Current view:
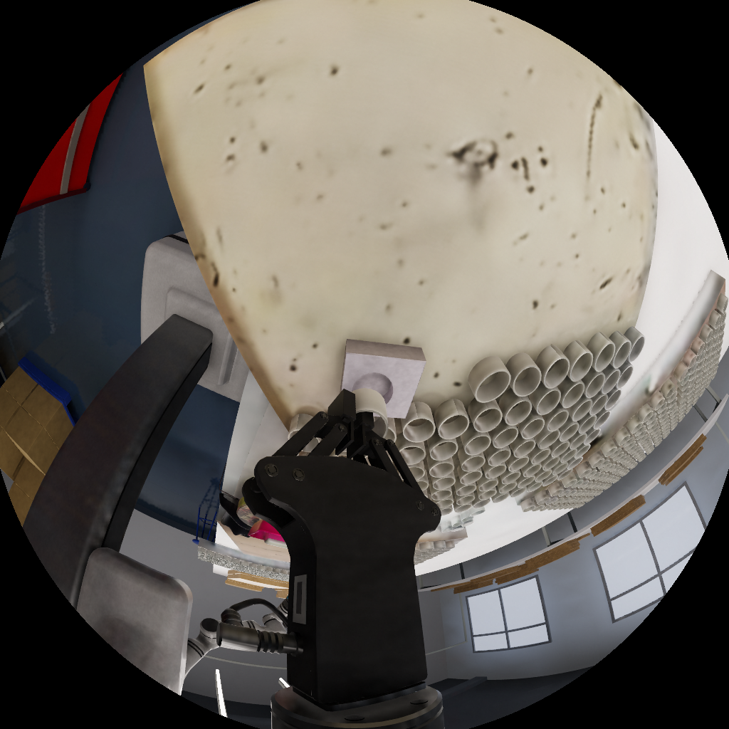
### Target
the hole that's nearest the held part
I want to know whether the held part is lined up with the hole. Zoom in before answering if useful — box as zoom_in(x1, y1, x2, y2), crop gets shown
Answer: zoom_in(300, 320, 410, 430)
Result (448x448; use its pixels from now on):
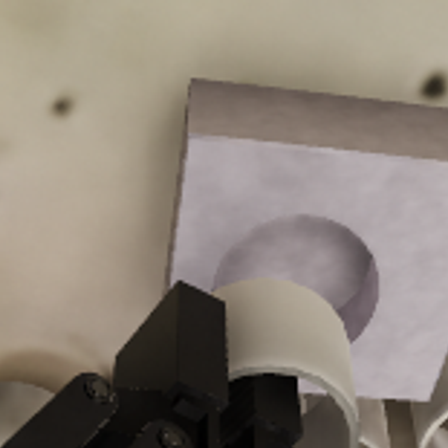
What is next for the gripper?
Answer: Shift the held part 6.4 mm right and 5.8 mm farther from the camera. Then push it straight in.
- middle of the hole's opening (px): [296, 295]
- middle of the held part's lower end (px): [260, 360]
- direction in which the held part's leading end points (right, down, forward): [-0.03, -0.59, 0.81]
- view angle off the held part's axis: 46 deg
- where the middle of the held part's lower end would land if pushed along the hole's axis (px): [257, 272]
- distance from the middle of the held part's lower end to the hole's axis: 8.7 mm
